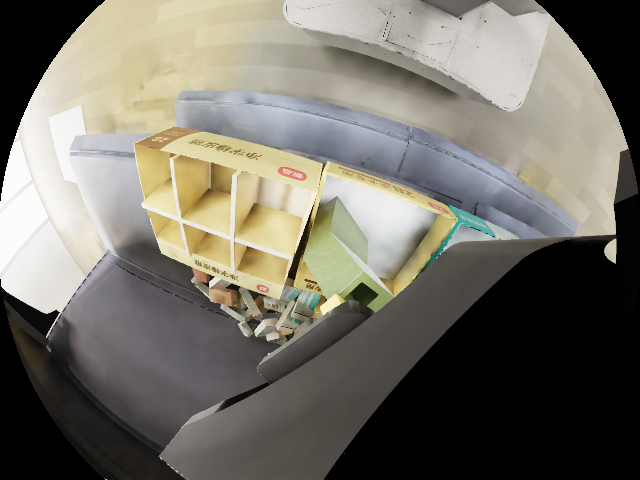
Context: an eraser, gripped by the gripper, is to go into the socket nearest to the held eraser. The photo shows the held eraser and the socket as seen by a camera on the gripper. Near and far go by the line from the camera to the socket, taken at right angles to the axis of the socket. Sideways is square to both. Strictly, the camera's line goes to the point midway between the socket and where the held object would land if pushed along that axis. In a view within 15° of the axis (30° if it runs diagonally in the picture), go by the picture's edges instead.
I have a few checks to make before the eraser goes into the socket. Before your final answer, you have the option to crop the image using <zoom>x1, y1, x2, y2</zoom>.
<zoom>260, 210, 440, 390</zoom>
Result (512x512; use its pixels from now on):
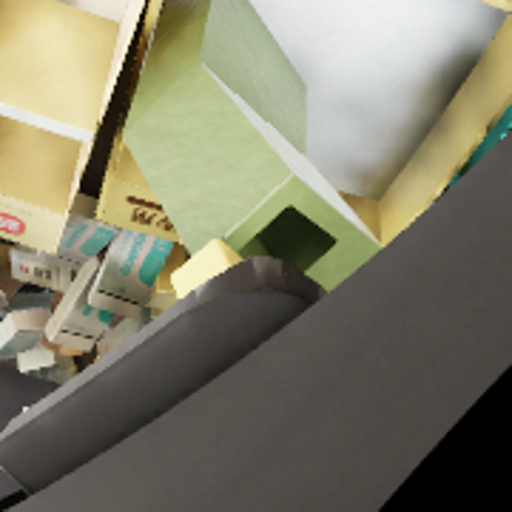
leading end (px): [226, 282]
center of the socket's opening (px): [290, 247]
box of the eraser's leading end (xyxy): [167, 234, 280, 324]
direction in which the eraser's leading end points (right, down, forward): [-0.25, -0.37, 0.89]
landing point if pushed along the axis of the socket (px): [220, 272]

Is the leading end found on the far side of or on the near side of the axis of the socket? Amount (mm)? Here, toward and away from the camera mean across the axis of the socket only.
near side, 8.5 mm

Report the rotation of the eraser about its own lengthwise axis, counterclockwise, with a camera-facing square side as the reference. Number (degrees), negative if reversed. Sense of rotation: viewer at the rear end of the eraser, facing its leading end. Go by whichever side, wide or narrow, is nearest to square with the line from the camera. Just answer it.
18

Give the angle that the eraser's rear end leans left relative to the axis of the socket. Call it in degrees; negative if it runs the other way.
2

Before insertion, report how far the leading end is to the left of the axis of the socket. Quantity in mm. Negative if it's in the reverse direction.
17.0

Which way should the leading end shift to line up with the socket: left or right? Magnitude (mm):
right, 17.0 mm

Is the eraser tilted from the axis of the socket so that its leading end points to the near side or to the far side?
far side
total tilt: 15°
